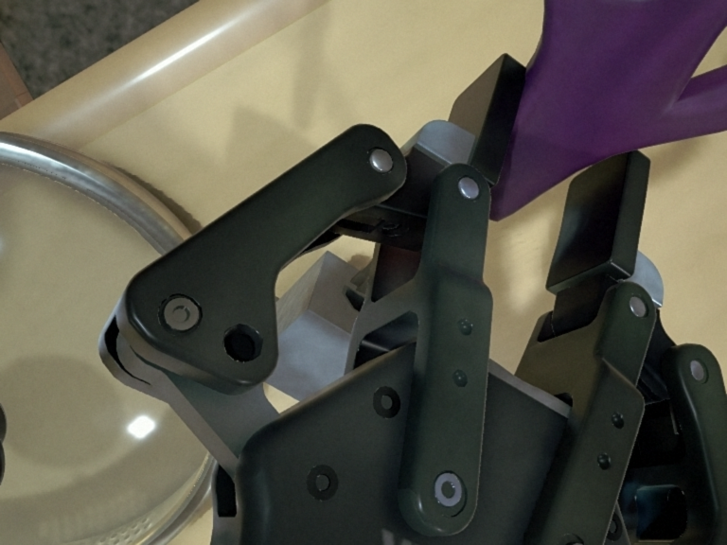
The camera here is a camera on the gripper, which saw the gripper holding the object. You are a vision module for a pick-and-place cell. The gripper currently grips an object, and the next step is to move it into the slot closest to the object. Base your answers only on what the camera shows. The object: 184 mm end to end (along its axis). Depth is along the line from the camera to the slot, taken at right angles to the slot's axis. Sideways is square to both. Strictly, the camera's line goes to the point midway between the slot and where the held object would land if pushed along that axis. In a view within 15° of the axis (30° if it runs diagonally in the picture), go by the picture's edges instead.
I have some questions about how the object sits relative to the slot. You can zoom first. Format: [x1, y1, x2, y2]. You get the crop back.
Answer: [310, 220, 430, 340]
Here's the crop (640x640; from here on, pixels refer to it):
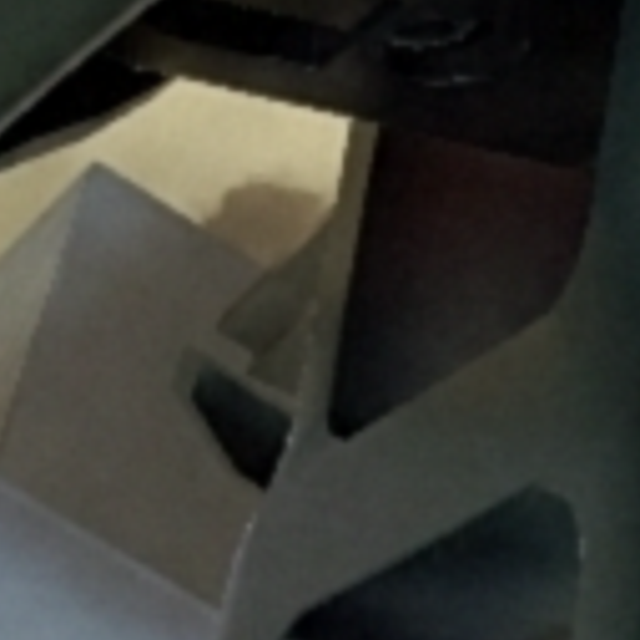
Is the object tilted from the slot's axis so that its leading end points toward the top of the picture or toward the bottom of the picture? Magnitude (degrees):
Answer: Up, 0.2°
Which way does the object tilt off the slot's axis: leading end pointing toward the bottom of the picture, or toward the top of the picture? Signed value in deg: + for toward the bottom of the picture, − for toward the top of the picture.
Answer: -0.2
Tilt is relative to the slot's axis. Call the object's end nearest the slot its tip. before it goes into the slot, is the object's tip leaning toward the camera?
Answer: no
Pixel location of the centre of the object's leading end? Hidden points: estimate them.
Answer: [268, 369]
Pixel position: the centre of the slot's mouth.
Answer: [280, 454]
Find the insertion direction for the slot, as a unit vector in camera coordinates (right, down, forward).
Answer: [-0.56, 0.51, 0.65]
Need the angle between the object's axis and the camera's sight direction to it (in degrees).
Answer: 38.7°
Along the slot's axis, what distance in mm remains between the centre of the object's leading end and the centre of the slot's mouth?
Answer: 2.3 mm
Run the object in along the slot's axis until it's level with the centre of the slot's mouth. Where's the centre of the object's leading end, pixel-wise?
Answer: [249, 386]
